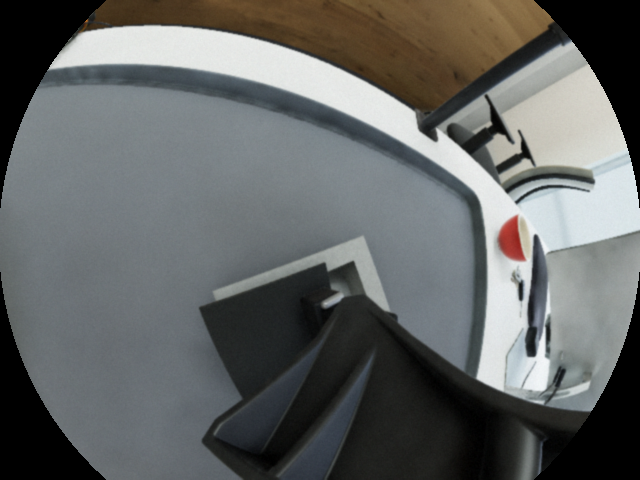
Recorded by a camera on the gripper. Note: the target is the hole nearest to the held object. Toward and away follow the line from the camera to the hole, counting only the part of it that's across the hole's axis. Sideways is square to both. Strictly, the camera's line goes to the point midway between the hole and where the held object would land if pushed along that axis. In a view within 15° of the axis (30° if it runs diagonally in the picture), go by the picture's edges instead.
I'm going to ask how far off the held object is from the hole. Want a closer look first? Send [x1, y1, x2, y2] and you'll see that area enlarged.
[130, 50, 520, 440]
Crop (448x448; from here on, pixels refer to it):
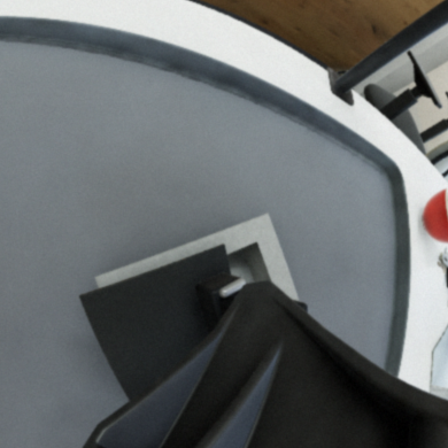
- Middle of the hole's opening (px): (223, 316)
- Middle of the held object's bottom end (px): (175, 326)
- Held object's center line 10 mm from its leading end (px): (184, 334)
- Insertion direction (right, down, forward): [-0.39, 0.20, 0.90]
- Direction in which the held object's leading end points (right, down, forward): [-0.55, 0.00, 0.83]
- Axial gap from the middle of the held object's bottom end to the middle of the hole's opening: 1.13 cm
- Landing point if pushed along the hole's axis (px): (170, 322)
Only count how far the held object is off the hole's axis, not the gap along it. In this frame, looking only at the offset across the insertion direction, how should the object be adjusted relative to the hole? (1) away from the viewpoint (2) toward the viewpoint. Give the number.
1
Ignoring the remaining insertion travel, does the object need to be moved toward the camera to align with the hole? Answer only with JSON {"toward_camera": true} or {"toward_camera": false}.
{"toward_camera": false}
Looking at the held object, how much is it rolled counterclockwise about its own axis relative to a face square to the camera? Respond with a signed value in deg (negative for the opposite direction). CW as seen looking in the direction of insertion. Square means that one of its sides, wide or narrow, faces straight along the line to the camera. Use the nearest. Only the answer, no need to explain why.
-26.6
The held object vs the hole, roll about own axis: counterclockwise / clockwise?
Clockwise
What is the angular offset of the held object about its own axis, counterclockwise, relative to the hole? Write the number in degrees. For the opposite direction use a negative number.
-2.1
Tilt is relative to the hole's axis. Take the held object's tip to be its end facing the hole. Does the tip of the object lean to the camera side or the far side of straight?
It leans to the camera side, by 14.9°.
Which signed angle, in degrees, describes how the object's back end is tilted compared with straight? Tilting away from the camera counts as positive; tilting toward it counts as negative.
+14.9°
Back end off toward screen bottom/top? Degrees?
Toward screen bottom, 3.1°
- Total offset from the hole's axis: 2.98 cm
